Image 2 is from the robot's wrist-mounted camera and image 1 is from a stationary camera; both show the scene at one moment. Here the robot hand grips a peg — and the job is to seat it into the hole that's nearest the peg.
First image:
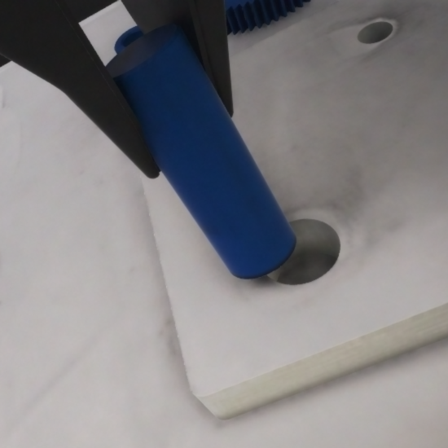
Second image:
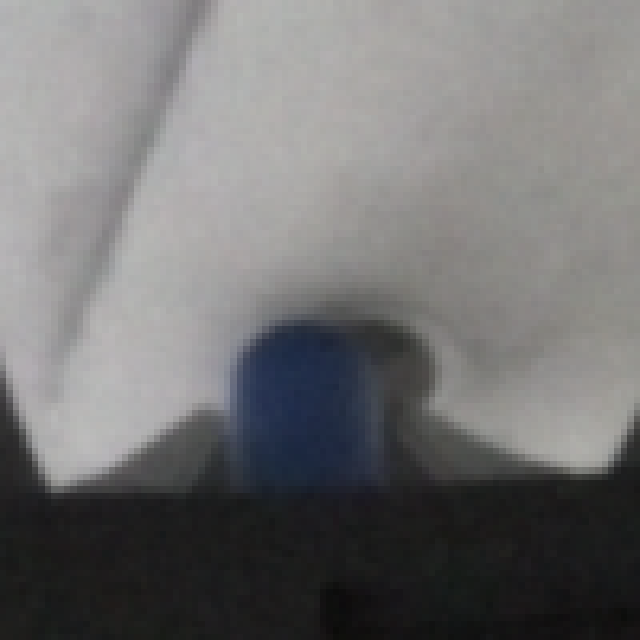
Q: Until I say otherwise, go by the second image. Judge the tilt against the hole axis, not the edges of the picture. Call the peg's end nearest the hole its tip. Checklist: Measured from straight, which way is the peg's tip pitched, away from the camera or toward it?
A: The tip is pitched 14° away from the camera.
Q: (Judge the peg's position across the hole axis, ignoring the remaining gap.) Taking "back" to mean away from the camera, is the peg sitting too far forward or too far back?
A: too far forward
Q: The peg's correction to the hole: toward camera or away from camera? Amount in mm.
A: Away from camera, 3 mm.
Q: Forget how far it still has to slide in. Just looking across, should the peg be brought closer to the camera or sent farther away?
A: farther away
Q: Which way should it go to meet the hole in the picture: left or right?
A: Right
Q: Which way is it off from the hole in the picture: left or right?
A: Left
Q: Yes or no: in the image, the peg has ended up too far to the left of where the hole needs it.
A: Yes
